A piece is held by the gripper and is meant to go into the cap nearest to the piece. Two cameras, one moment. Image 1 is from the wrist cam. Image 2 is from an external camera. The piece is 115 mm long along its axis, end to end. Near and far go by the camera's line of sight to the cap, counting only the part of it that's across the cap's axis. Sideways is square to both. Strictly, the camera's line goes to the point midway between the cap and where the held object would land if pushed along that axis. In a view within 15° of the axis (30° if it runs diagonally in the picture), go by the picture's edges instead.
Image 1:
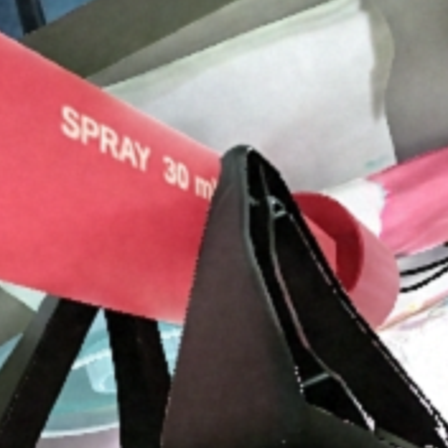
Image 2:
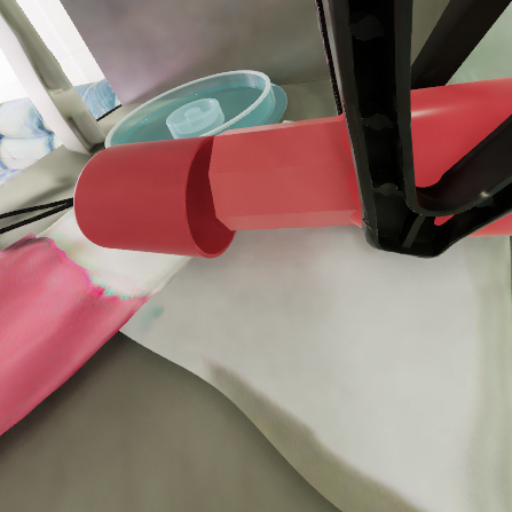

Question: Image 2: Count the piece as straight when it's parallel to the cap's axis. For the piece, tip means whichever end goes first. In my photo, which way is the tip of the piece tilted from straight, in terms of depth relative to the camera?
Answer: Toward the camera

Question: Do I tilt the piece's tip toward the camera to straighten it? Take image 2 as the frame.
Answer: No.

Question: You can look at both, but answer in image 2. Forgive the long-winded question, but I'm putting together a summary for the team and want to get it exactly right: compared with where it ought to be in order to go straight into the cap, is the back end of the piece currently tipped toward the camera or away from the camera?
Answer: Away

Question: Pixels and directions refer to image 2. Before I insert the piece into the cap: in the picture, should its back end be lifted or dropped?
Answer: Dropped

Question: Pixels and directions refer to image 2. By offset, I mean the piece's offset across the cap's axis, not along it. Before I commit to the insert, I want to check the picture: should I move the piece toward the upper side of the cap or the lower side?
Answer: Move it toward the lower side in the picture.

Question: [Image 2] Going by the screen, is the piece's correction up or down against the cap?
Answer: The correction is down on the screen.

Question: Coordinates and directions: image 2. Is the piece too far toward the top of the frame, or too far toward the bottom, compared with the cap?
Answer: Too far toward the top
